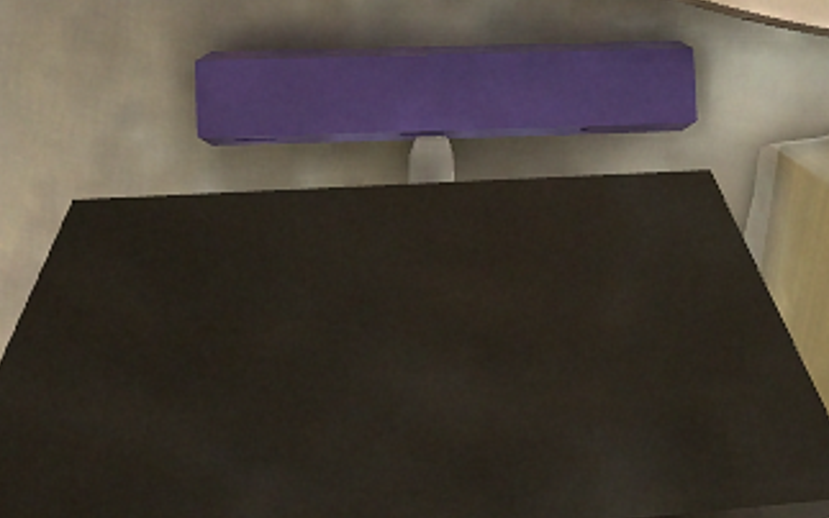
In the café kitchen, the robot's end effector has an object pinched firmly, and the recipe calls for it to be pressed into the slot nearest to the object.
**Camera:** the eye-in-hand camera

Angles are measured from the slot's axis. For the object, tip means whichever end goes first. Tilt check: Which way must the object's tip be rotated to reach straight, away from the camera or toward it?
The tip must be rotated 15° away from the camera.
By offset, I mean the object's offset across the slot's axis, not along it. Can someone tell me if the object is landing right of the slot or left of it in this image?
It's landing right of it.
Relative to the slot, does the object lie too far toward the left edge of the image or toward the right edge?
It lies too far toward the right edge.
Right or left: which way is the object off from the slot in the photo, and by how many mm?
Right, 2 mm
